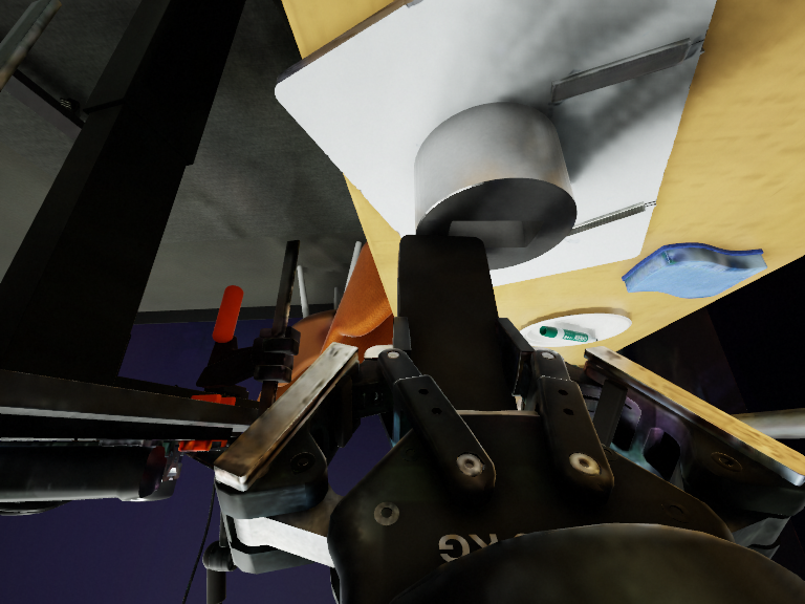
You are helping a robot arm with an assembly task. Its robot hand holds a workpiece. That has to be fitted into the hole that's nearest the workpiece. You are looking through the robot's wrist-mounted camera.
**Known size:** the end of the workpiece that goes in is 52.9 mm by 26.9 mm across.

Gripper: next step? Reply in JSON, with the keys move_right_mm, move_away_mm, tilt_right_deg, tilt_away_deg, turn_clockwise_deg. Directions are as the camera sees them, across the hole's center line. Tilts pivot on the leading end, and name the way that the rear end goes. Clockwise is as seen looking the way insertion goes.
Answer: {"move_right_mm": 33.9, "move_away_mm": -3.4, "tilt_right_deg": -3, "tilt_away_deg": 11, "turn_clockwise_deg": -3}

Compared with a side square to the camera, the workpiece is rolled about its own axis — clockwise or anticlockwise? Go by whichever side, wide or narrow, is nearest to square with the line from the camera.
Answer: Clockwise
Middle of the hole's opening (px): [492, 235]
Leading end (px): [438, 249]
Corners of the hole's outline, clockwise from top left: [451, 221], [545, 220], [528, 247], [445, 248]
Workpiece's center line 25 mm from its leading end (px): [441, 279]
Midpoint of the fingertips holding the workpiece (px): [448, 332]
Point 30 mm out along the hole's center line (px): [497, 278]
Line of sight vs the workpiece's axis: 47 degrees
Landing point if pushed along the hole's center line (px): [438, 245]
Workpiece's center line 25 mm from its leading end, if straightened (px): [440, 284]
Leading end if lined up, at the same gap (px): [492, 239]
